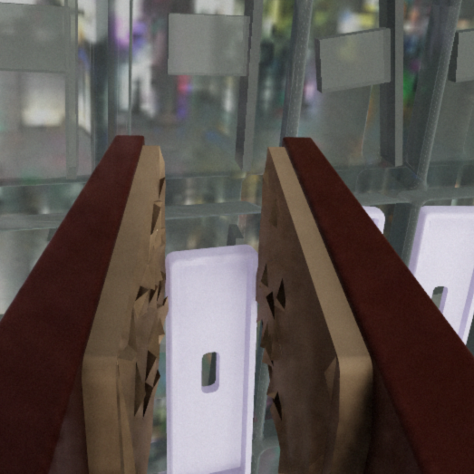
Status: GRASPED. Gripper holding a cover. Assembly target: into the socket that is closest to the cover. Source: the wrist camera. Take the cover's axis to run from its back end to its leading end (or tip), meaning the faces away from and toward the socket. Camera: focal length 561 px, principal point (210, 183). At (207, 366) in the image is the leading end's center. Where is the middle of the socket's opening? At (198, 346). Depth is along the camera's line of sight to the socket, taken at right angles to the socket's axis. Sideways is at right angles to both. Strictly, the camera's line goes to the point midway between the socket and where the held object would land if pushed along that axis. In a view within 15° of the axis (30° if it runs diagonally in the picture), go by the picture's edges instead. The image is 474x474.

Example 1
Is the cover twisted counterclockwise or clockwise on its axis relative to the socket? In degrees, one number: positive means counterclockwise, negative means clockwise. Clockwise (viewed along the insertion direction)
1
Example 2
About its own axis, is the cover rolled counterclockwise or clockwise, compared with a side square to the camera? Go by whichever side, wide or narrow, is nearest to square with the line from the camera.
Clockwise
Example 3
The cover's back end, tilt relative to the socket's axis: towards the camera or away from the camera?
Towards
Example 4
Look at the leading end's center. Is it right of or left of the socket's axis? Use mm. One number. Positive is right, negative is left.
0
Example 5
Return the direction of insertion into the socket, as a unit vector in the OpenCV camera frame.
[-0.31, -0.33, 0.89]
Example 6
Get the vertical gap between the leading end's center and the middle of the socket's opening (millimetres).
4 mm
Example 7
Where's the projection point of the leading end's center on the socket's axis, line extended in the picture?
(207, 364)
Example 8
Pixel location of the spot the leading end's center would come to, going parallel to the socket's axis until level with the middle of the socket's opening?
(198, 348)
